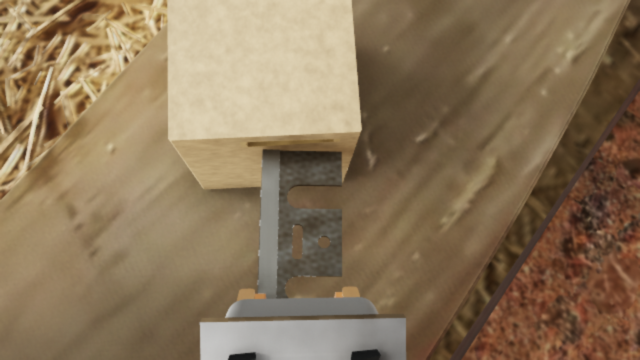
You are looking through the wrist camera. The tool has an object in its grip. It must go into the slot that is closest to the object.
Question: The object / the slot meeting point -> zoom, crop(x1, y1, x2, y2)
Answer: crop(160, 40, 430, 310)
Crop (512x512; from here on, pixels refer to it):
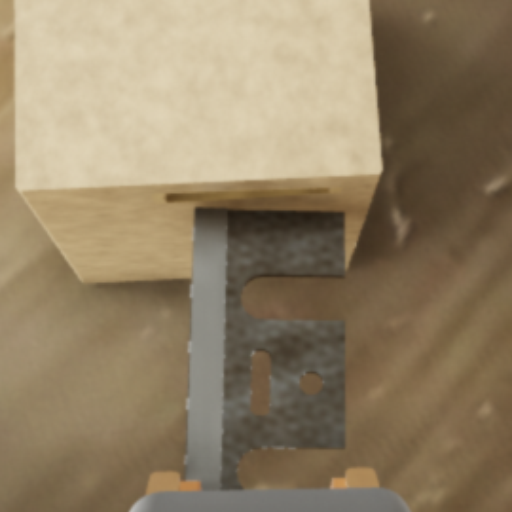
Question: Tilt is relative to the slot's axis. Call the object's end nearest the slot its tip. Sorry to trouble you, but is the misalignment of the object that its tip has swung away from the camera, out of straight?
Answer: Yes
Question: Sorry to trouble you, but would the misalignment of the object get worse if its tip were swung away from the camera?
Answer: Yes
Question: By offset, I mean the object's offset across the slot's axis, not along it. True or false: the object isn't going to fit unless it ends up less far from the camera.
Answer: True
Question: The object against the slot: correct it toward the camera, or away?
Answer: toward the camera
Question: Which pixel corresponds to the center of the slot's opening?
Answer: (247, 194)
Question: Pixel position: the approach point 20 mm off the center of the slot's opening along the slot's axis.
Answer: (253, 315)
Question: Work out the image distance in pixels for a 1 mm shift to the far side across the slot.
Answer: 1.7
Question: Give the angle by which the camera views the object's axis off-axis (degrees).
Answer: 72
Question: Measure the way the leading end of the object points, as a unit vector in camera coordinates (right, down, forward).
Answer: [0.01, -0.96, 0.27]
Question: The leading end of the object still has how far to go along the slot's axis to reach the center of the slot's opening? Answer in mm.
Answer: 2.4 mm
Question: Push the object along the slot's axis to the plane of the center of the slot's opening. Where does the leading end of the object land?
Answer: (268, 197)
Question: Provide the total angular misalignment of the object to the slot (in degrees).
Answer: 5
